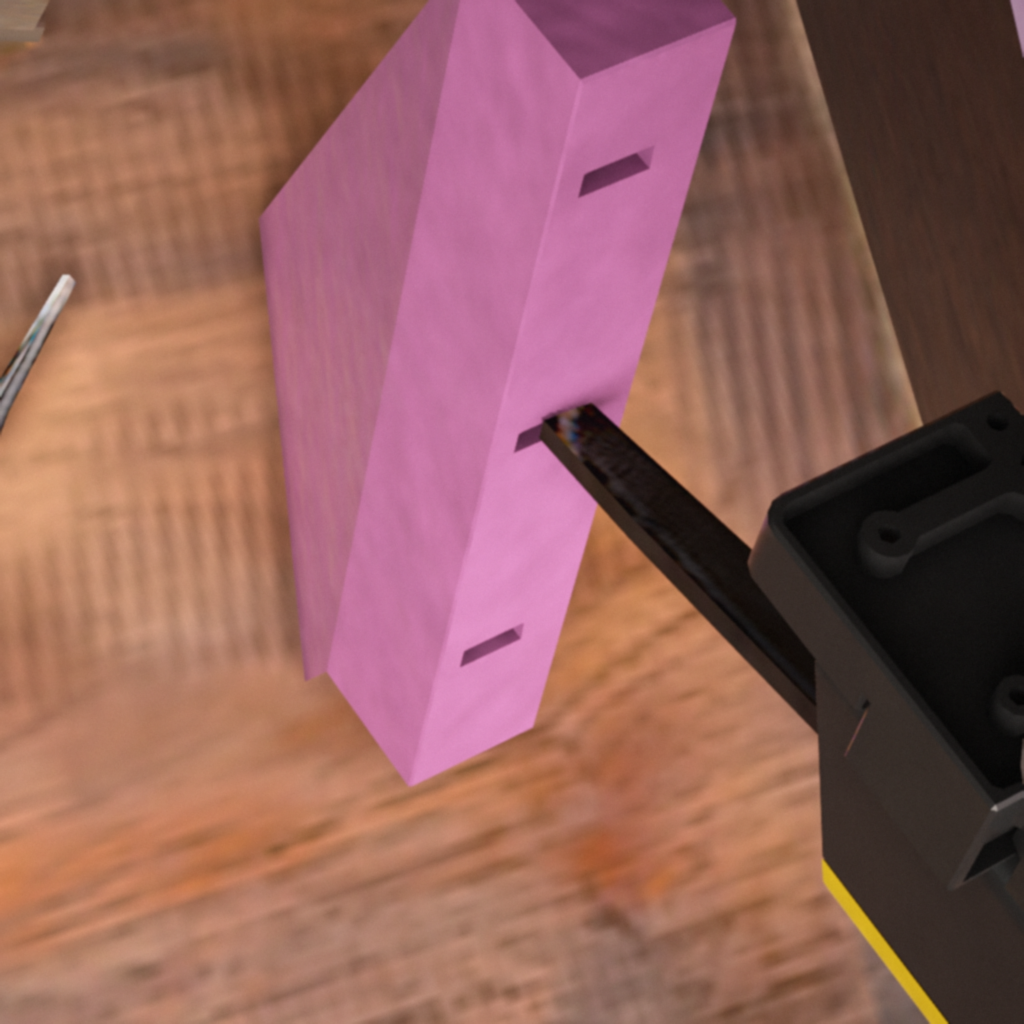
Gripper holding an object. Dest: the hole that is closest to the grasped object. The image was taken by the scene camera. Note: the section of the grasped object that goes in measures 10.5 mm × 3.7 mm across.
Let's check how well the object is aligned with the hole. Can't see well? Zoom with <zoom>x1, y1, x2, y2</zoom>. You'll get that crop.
<zoom>400, 340, 750, 690</zoom>
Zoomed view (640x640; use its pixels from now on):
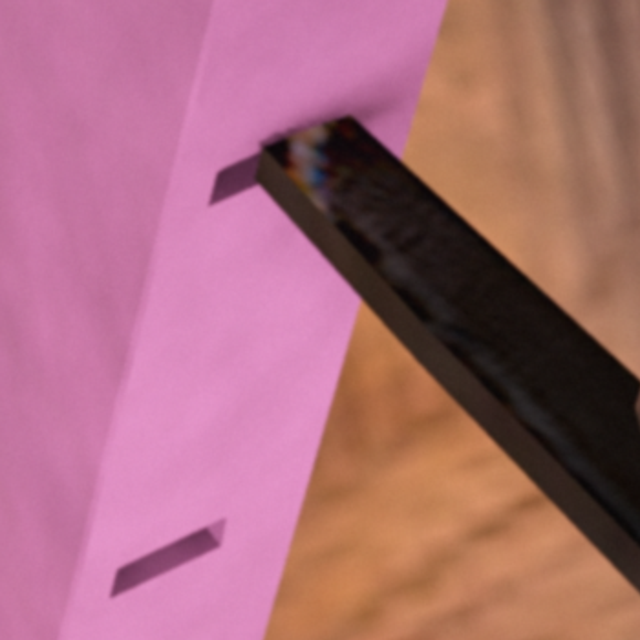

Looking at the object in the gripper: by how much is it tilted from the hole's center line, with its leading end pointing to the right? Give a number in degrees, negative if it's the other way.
-6

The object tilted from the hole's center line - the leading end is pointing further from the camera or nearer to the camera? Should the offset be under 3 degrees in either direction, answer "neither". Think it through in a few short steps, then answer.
If it were straight, the object would be seen about 64° from end-on
It's seen about 59° from end-on
Its back end leans 64 - 59 = 5° nearer to the camera, so its leading end points further from the camera
So: further

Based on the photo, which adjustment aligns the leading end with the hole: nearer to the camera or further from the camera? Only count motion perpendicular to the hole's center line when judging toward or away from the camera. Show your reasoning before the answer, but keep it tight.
Leading end at (302, 146), hole at (273, 161)
Gap along the axis ≈ 0.8 mm
Pushed straight in, it lands at (296, 139)
Its miss has a component of 3.7 px nearer to the camera
Scale that way ≈ 5.56 px/mm
Offset = 3.7 / 5.56 = 0.7 mm
So: further

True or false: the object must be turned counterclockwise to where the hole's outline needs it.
True

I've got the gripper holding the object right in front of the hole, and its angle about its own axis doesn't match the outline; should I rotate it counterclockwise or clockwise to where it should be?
Rotate it 8° counterclockwise.

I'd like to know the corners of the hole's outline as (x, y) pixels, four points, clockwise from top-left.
(216, 170), (338, 116), (328, 153), (207, 208)

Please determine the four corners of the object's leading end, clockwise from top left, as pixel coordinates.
(261, 146), (351, 112), (342, 146), (253, 180)

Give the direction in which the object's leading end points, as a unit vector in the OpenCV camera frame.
[-0.60, -0.62, 0.51]

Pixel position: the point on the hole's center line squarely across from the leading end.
(279, 169)

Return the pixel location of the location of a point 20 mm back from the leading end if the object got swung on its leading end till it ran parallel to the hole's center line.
(447, 332)

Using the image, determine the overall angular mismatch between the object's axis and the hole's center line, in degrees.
8
